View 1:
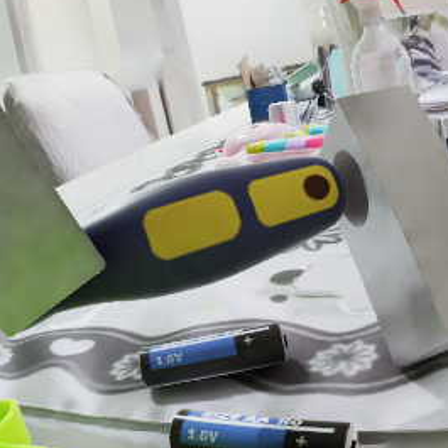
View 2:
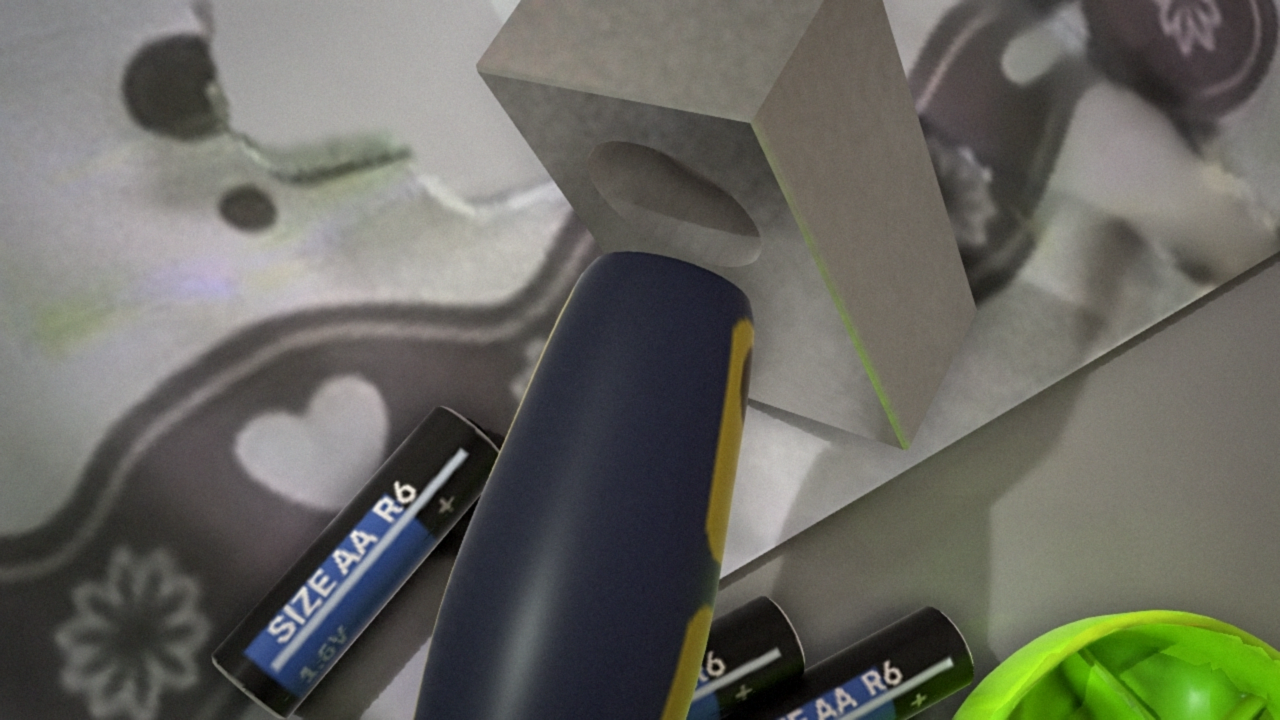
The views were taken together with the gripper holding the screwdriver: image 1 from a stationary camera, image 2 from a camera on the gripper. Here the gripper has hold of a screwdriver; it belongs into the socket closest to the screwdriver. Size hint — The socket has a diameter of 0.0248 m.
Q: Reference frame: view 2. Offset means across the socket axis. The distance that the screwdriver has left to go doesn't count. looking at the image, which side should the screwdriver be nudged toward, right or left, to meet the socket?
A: left

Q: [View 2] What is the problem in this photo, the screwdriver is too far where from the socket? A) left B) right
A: B

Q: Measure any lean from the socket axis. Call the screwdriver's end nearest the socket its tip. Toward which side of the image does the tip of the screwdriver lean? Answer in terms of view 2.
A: Left

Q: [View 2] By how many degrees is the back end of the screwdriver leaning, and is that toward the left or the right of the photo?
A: 14°, toward the right.

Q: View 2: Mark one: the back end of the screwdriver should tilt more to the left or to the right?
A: left

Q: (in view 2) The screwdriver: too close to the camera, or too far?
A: Too close

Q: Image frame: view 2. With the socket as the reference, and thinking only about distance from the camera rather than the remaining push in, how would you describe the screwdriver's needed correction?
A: Further from the camera

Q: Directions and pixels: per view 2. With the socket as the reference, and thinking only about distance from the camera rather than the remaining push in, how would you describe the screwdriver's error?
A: Closer to the camera than the target
